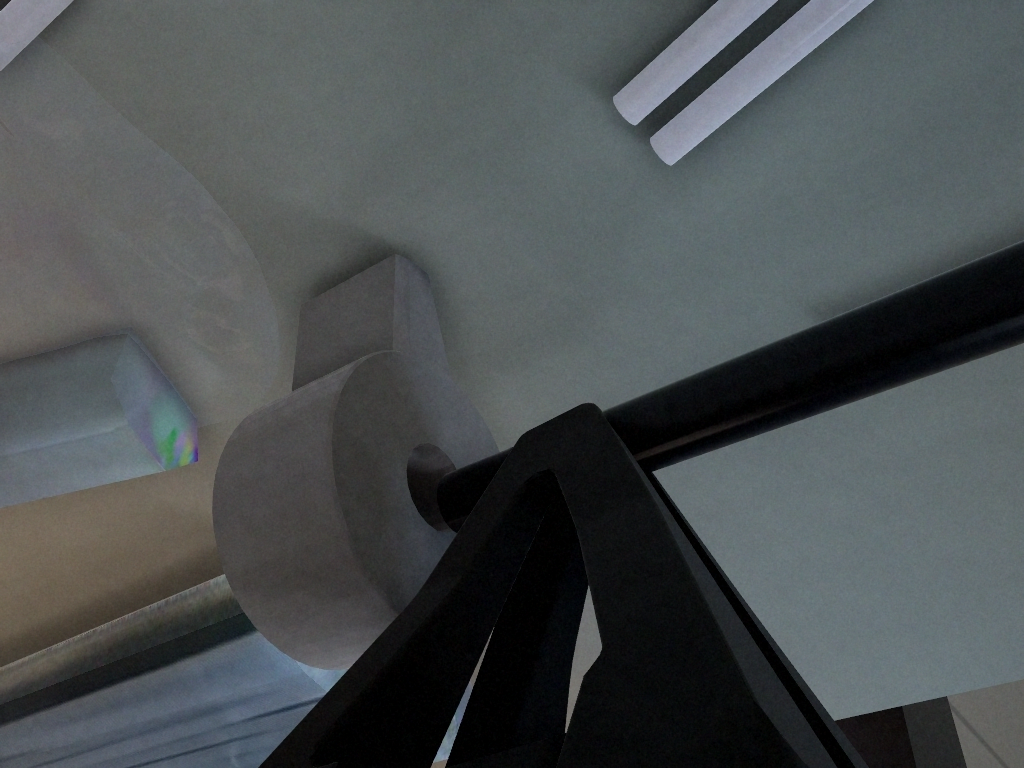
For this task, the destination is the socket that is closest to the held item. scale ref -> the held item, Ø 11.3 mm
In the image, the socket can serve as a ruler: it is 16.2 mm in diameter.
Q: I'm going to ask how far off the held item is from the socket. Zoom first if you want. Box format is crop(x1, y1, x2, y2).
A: crop(300, 360, 570, 630)
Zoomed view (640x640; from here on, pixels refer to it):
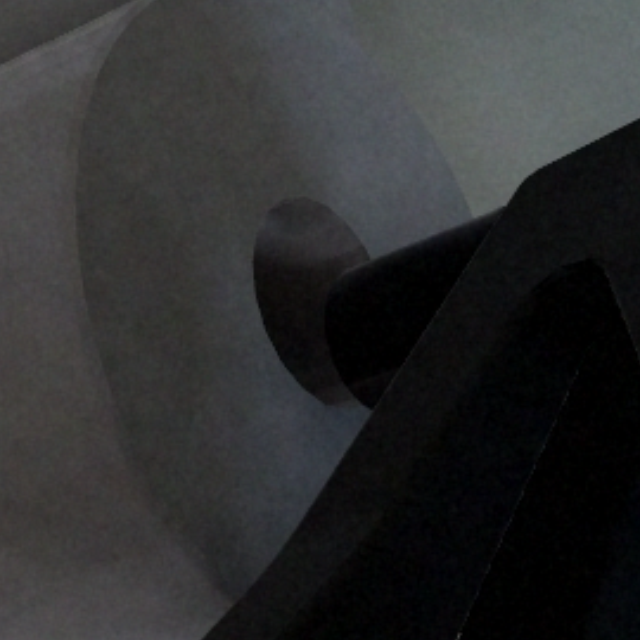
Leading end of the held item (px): (377, 341)
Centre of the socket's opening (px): (324, 301)
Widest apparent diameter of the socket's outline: 220 px
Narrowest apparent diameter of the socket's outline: 125 px
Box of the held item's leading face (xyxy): [324, 268, 427, 416]
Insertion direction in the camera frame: [-0.82, 0.34, 0.45]
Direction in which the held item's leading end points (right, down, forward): [-0.78, 0.36, 0.51]
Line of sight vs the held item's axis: 52°
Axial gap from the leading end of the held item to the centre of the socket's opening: 3.0 mm
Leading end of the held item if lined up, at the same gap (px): (357, 289)
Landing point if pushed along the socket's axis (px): (345, 352)

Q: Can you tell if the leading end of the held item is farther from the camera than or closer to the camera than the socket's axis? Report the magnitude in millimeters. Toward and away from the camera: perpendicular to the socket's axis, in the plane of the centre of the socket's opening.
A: 0.3 mm farther

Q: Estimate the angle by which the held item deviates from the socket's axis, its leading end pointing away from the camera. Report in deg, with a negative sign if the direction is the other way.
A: 4

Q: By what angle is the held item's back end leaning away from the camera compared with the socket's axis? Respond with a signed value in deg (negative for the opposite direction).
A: -4
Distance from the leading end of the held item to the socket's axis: 4.1 mm
